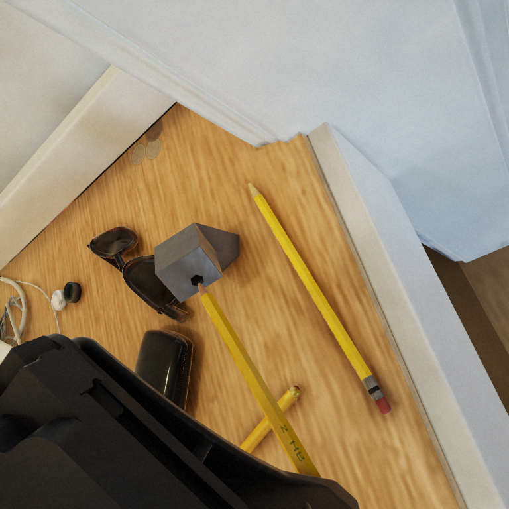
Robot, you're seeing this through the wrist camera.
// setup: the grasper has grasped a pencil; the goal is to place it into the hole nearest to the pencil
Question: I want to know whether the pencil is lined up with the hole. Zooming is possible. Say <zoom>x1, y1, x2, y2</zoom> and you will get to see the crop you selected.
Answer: <zoom>160, 240, 260, 340</zoom>
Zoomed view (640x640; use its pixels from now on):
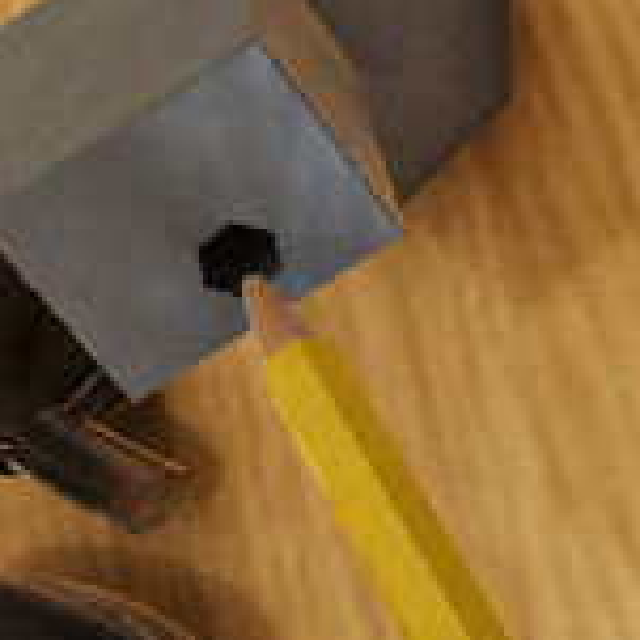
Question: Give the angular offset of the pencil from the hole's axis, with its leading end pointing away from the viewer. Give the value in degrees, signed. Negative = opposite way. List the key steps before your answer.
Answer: If it were straight, the pencil would be seen about 32° from end-on
It's seen about 43° from end-on
Its tail end leans 43 - 32 = 11° away from the viewer, so its leading end points toward the viewer
Answer: -11
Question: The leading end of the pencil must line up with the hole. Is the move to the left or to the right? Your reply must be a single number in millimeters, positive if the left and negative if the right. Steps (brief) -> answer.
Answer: Leading end at [245, 271], hole at [239, 260]
Gap along the axis ≈ 2.2 mm
Pushed straight in, it lands at [242, 259]
Its miss has a component of 3.2 px to the right
Scale that way ≈ 10.69 px/mm
Offset = 3.2 / 10.69 = 0.3 mm
Answer: 0.3
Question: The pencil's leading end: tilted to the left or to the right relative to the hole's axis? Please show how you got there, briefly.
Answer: Leading end at [245, 271]
30 mm back along its center line: [365, 480]
If it were straight, that would be at [283, 456]
The difference has a component of 75.8 px to the right
At about 11.92 px/mm, that's 75.8 / 11.92 = 6.4 mm
Its tail end leans asin(6.4 / 30) = 12° that way, so its leading end points to the left
Answer: Left
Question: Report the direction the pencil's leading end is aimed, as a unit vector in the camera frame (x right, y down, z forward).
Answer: [-0.44, -0.54, 0.71]
